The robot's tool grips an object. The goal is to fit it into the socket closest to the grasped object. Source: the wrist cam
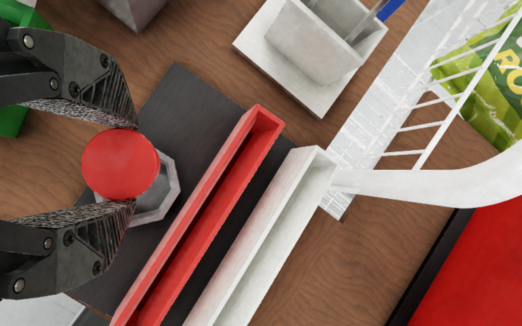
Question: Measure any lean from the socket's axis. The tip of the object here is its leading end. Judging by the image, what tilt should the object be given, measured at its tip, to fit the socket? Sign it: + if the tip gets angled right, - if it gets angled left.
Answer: -7°
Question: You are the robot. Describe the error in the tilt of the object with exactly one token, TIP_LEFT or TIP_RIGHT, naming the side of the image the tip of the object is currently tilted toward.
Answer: TIP_RIGHT
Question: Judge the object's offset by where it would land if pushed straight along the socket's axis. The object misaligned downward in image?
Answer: No
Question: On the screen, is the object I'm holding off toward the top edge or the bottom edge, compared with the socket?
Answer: top
